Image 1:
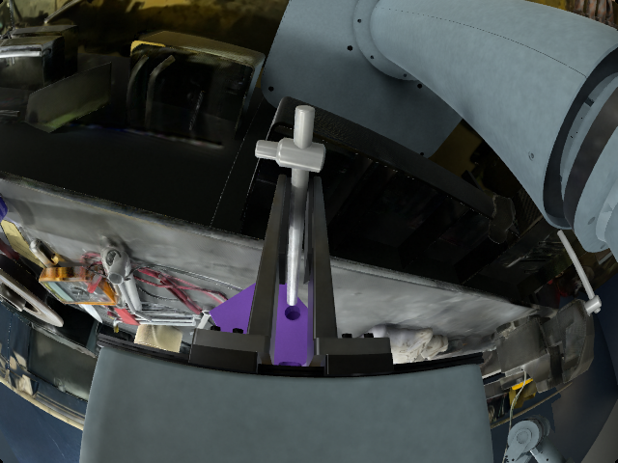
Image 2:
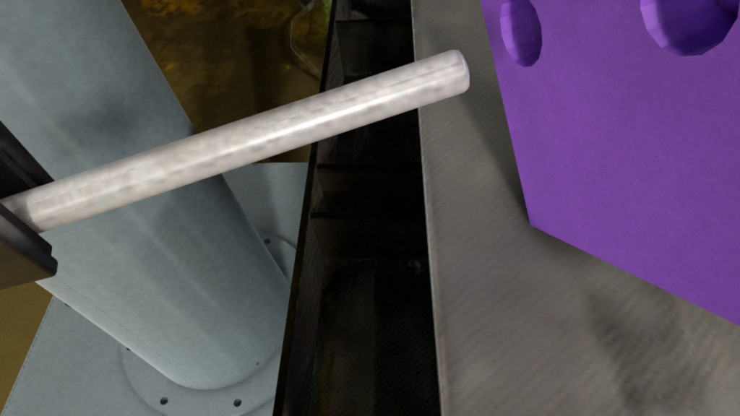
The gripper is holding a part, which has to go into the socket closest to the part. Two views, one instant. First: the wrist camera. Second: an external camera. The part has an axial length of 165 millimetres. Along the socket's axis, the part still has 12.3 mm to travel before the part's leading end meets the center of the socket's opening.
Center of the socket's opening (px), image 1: [292, 312]
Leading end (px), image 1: [291, 301]
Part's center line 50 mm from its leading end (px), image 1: [294, 267]
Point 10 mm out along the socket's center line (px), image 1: [291, 308]
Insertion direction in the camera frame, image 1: [0.04, 0.66, 0.75]
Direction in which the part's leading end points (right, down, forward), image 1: [-0.09, 0.71, 0.70]
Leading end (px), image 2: [464, 69]
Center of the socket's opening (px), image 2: [519, 30]
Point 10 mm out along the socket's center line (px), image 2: [476, 46]
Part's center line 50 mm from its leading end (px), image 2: [236, 141]
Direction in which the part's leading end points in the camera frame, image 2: [0.95, -0.31, 0.02]
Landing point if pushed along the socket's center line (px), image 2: [515, 50]
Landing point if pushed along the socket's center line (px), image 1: [293, 307]

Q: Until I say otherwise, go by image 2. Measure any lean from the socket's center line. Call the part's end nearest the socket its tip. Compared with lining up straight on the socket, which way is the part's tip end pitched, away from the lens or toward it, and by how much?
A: Toward the lens, 8°

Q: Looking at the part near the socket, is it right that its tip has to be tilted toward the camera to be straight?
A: No

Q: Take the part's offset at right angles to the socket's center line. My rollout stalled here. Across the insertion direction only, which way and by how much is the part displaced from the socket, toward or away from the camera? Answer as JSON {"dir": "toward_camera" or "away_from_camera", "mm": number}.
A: {"dir": "away_from_camera", "mm": 4}

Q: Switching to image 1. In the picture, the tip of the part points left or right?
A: left

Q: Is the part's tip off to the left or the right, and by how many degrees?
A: The left, 8°
